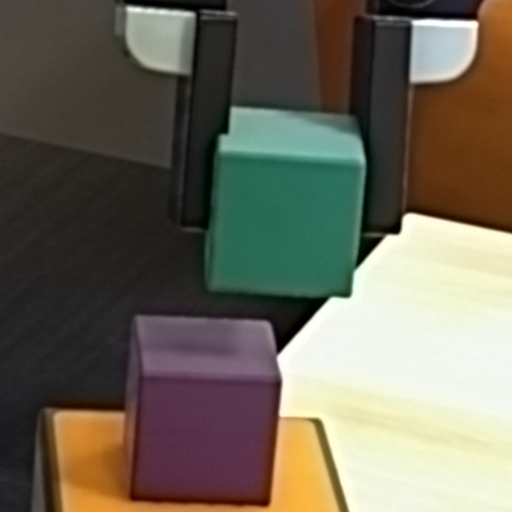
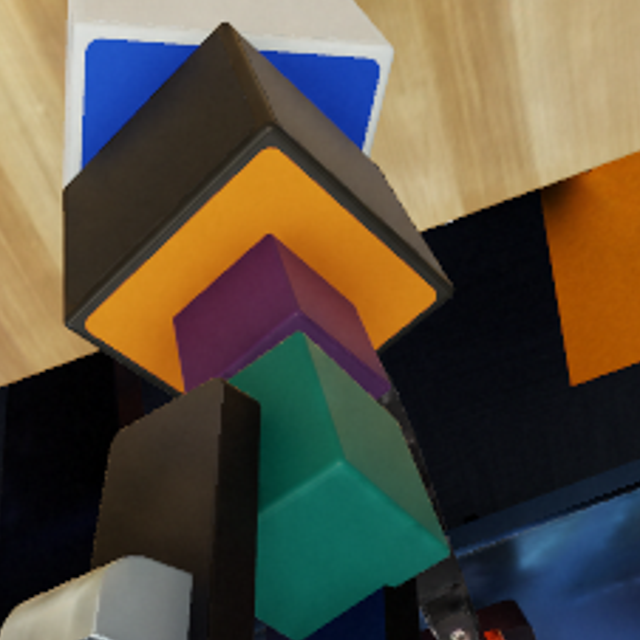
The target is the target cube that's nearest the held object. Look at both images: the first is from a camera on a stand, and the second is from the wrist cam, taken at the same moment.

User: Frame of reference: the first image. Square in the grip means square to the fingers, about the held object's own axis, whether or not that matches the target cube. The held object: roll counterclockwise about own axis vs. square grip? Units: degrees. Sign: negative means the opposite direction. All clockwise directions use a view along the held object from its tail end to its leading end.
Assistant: -5.5

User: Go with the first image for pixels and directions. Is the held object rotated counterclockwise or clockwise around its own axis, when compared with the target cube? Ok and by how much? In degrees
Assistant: Clockwise, 4.1°

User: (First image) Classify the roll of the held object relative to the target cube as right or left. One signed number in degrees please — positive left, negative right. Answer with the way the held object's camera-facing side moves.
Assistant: 4.1

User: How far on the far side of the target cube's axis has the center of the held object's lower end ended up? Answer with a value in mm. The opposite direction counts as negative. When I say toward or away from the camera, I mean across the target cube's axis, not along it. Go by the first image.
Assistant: -2

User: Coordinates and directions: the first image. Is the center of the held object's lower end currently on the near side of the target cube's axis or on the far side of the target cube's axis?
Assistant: Near side

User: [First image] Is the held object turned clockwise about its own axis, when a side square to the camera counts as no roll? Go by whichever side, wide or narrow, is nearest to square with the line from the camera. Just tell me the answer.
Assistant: No

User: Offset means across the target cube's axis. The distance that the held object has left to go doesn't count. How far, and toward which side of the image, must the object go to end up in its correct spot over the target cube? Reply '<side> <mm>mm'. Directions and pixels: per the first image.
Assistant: left 11mm

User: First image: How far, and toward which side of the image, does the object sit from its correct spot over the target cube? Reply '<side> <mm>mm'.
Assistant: right 11mm

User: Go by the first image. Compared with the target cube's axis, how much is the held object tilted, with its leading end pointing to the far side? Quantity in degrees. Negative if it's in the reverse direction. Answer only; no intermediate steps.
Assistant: -1.2
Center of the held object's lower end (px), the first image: (277, 269)
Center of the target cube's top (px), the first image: (206, 345)
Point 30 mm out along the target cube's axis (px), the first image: (221, 187)
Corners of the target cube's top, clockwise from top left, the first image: (131, 313), (271, 319), (285, 378), (138, 372)
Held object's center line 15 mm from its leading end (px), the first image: (284, 188)
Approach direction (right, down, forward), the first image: [-0.09, 0.94, 0.34]
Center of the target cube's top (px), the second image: (291, 397)
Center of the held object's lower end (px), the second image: (281, 422)
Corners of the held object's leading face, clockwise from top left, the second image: (158, 425), (298, 325), (399, 420), (266, 505)
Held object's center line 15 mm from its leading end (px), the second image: (302, 500)
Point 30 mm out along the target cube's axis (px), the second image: (334, 536)
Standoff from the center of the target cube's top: 16 mm
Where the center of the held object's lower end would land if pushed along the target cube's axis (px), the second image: (261, 353)
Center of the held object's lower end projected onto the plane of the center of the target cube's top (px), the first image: (268, 355)
